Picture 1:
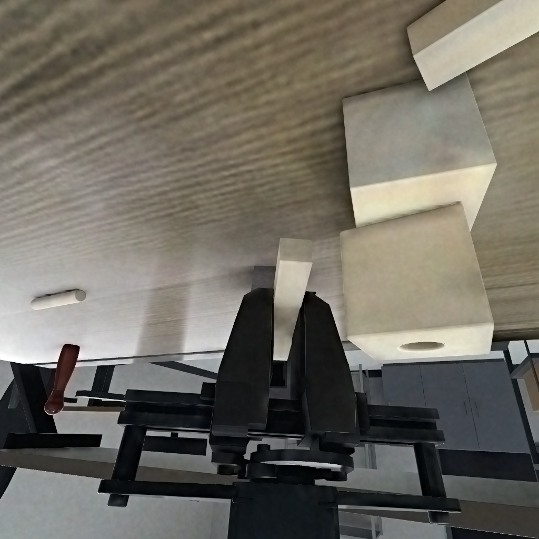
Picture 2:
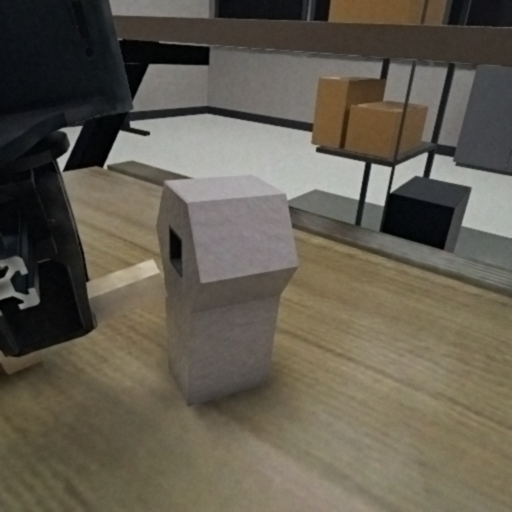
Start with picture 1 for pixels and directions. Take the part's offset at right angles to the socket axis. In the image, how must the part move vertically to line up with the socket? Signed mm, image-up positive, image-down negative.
-9.5 mm
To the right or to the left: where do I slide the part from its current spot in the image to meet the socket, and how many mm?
To the left, 1.8 mm
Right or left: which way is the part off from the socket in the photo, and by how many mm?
Right, 1.8 mm
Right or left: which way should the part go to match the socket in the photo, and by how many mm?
Left, 1.8 mm
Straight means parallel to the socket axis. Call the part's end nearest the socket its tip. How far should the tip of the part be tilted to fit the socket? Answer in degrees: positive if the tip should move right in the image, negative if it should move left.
+2.9°
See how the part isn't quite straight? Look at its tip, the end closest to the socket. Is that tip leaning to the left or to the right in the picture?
Left
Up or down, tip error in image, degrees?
Down 14.0°
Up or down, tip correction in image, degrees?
Up 14.0°
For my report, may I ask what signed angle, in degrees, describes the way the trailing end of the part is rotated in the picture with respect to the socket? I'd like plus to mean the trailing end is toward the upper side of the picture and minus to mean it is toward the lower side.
+14.0°
